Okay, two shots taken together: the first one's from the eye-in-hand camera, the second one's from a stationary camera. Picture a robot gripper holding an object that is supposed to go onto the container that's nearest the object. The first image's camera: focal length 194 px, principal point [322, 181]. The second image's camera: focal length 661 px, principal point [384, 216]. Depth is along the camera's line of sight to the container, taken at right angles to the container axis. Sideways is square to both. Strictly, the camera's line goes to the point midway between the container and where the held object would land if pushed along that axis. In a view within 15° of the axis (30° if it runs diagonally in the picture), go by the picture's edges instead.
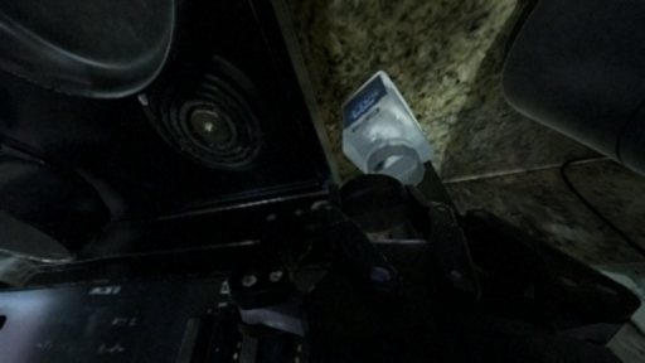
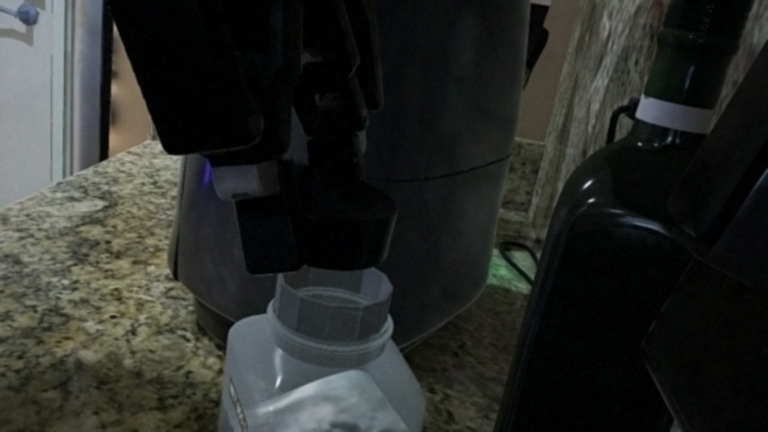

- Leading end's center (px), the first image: [370, 196]
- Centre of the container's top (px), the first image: [396, 176]
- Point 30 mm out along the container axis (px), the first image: [404, 200]
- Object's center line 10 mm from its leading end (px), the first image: [372, 206]
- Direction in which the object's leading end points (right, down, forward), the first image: [0.05, -0.74, 0.68]
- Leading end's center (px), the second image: [315, 236]
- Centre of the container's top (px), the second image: [336, 278]
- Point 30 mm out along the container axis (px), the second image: [346, 213]
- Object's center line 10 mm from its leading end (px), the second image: [321, 212]
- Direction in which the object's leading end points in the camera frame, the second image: [-0.25, 0.91, 0.33]
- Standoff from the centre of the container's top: 27.5 mm
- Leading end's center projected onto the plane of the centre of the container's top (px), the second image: [306, 301]
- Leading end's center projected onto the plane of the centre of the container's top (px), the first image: [367, 175]
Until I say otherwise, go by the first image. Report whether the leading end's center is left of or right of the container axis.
Left
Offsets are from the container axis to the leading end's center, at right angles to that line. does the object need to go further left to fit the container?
no
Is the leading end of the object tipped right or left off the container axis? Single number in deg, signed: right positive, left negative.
+1
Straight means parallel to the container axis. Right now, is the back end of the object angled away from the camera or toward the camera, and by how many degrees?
Away from the camera, 5 degrees
